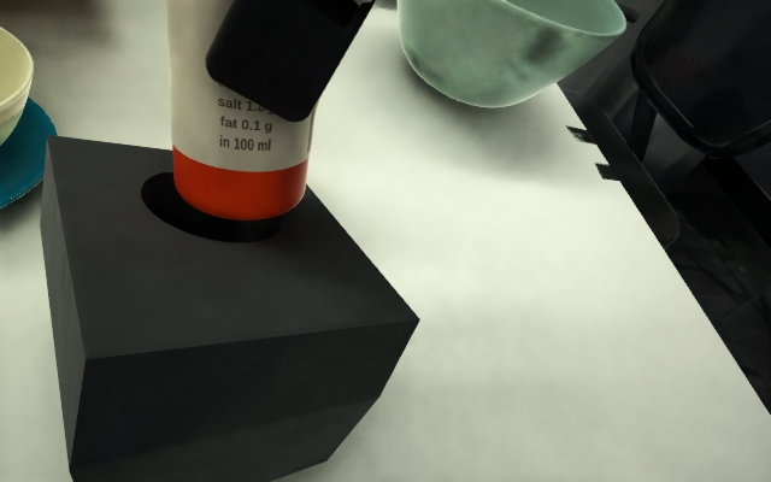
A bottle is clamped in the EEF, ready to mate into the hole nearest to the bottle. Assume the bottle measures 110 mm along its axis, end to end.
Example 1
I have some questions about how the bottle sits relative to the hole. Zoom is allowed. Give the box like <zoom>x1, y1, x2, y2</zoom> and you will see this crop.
<zoom>60, 10, 380, 330</zoom>
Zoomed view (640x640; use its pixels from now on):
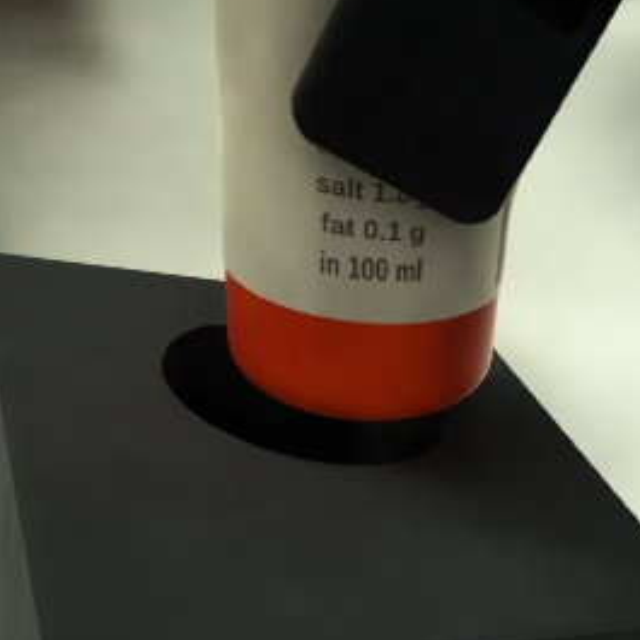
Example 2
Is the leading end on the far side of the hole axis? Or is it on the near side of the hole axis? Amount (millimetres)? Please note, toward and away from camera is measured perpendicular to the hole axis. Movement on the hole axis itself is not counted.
1.5 mm to the far side
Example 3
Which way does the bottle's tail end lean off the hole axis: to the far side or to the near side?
near side
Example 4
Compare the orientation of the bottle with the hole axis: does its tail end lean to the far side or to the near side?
near side
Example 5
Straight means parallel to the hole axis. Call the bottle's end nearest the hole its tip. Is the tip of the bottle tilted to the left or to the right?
The tip is tilted to the right.
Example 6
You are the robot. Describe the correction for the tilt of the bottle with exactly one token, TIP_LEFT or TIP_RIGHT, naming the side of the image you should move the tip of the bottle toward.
TIP_LEFT
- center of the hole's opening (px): (312, 387)
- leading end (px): (363, 366)
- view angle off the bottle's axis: 61 degrees
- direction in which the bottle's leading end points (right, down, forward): [-0.19, 0.82, 0.54]
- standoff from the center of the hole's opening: 4.2 mm
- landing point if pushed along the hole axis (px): (355, 393)
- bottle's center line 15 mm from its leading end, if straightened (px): (392, 263)
